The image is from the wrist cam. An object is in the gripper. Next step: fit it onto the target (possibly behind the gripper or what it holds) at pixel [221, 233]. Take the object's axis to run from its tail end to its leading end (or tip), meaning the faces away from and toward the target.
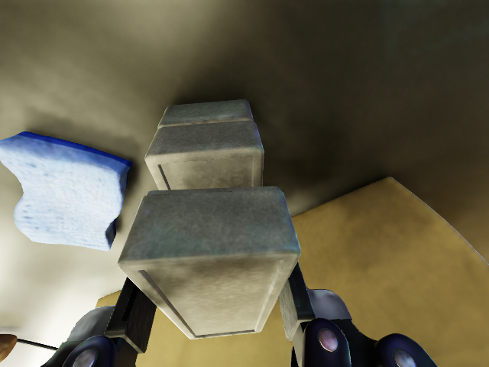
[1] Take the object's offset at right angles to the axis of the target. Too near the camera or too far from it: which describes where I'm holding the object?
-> Too far from it.
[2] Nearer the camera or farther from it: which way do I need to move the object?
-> Nearer the camera.
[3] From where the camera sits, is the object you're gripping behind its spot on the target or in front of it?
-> Behind
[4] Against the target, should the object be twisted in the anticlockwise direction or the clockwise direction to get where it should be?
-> anticlockwise
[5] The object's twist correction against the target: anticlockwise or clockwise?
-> The twist correction is anticlockwise.
